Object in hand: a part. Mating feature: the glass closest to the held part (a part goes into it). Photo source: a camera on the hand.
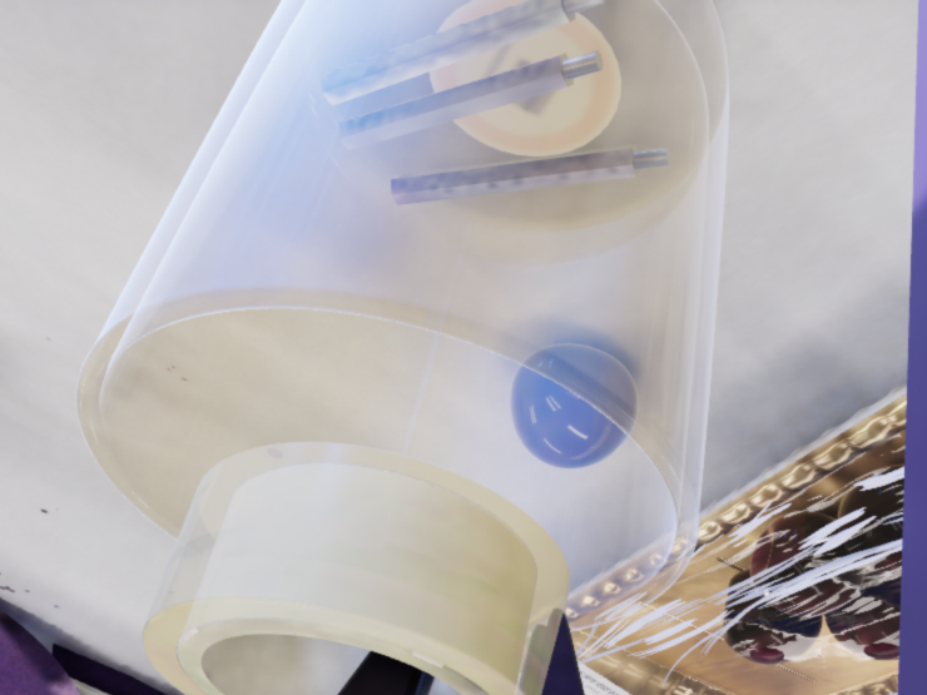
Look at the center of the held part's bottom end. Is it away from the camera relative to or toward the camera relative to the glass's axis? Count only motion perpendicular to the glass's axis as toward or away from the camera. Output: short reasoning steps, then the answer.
Leading end at [383, 550], glass at [384, 501]
Gap along the axis ≈ 15.4 mm
Pushed straight in, it lands at [414, 435]
Its miss has a component of 71.4 px toward the camera
Scale that way ≈ 4.26 px/mm
Offset = 71.4 / 4.26 = 16.8 mm
=> Toward
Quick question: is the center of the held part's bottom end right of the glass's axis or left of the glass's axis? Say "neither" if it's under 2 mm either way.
neither
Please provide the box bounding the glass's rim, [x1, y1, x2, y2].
[98, 306, 675, 633]
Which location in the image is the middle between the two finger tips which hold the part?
[501, 604]
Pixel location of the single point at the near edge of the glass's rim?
[432, 325]
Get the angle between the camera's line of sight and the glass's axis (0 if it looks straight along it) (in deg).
60
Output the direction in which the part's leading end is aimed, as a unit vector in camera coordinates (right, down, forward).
[0.19, -0.83, 0.52]
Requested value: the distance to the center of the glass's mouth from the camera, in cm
14.6 cm
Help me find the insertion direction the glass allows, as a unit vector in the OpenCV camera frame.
[0.19, -0.83, 0.53]
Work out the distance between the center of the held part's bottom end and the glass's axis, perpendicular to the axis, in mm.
16.8
